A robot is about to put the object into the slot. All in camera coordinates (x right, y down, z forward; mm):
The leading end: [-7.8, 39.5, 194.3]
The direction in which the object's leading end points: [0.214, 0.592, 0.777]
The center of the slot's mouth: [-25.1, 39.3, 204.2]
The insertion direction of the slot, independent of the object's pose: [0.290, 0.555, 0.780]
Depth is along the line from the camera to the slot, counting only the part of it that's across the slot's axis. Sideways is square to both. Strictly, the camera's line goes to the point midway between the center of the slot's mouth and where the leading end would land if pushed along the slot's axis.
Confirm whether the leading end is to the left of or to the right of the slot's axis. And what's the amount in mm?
10.7 mm right
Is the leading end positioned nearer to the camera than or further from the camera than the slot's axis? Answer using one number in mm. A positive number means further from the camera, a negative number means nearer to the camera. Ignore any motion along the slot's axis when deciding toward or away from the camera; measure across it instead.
-16.7
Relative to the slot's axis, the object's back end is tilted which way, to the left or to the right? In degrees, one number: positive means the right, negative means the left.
4.6
